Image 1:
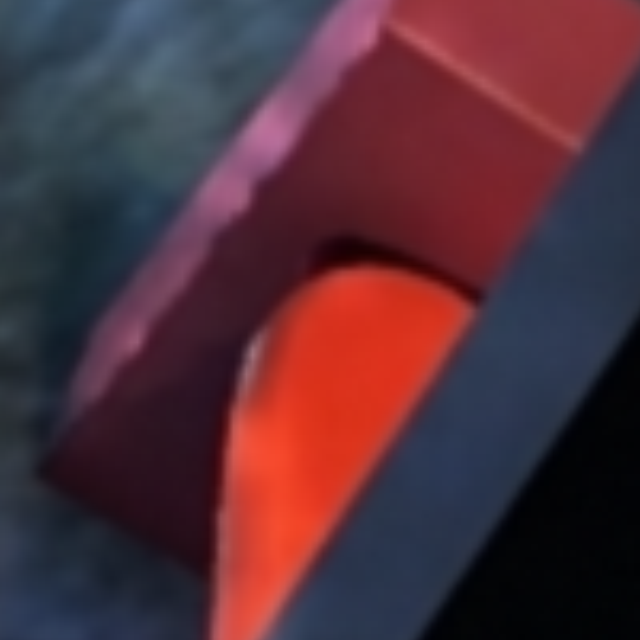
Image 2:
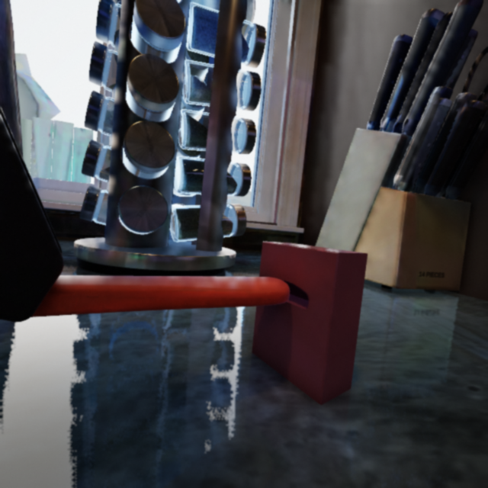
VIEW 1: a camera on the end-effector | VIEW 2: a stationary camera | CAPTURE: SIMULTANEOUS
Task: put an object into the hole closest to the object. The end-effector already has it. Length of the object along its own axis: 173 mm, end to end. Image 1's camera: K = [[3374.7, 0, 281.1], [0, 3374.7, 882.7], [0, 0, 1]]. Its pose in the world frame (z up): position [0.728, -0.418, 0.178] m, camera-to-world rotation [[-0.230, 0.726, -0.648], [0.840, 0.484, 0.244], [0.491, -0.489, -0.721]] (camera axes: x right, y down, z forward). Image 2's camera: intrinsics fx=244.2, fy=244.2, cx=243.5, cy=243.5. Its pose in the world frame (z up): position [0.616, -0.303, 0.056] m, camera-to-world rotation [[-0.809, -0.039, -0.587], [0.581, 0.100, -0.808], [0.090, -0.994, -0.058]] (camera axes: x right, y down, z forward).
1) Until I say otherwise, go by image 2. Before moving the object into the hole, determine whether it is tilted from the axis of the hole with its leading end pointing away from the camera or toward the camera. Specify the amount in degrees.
away, 5 degrees

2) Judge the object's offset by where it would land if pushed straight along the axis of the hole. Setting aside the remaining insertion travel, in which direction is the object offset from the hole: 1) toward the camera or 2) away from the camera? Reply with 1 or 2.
2

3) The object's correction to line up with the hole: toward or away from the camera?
Toward

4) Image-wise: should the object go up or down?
Down

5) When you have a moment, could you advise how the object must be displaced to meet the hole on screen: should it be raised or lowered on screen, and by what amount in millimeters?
Lowered, 2 mm

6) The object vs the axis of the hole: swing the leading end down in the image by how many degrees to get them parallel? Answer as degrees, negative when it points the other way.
-2

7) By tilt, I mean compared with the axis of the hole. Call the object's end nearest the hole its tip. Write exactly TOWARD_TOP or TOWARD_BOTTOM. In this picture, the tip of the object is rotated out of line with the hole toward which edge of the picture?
TOWARD_BOTTOM
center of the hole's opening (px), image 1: (455, 331)
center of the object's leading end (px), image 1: (428, 313)
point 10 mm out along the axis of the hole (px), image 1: (426, 422)
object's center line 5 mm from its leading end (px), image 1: (421, 358)
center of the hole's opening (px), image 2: (285, 291)
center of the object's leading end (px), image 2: (279, 287)
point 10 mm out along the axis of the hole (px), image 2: (266, 293)
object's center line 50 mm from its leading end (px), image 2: (155, 291)
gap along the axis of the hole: 1 mm
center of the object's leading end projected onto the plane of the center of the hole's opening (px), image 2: (281, 287)
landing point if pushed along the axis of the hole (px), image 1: (432, 302)

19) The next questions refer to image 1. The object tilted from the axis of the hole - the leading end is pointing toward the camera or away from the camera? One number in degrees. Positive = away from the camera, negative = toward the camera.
2
